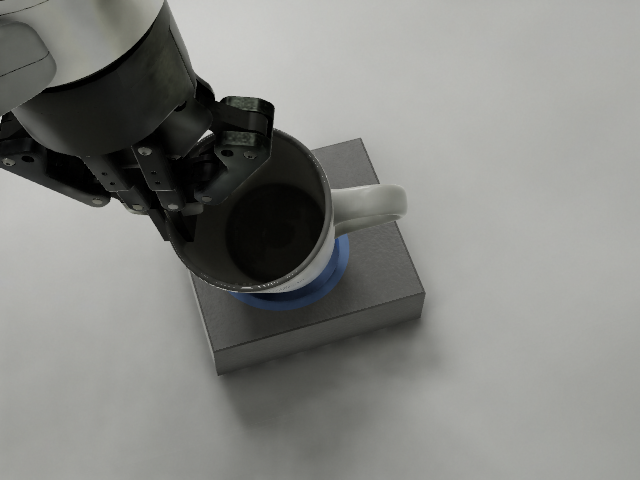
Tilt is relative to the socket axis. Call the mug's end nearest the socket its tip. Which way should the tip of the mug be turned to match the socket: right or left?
Left

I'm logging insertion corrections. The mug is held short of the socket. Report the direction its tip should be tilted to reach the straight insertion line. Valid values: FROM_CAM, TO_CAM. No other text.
TO_CAM
